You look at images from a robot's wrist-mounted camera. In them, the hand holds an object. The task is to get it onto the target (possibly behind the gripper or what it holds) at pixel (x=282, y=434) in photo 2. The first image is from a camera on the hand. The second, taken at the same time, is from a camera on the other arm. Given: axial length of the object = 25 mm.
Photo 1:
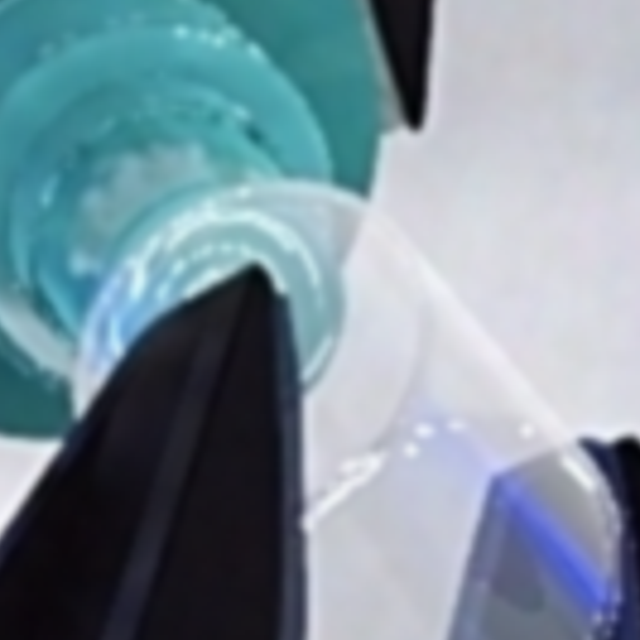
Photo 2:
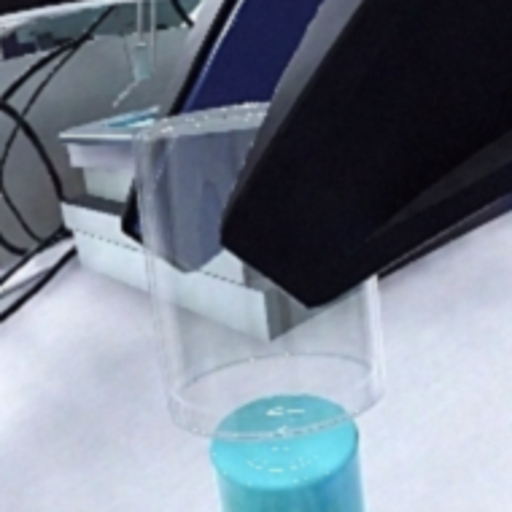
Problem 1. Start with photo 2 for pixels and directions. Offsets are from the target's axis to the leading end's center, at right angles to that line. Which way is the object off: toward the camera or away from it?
Away from the camera, 1.7 mm.
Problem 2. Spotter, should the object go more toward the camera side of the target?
Yes
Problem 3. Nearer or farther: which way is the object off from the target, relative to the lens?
Farther
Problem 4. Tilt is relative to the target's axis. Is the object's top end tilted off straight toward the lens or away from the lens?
Away from the lens, 12.5 degrees.
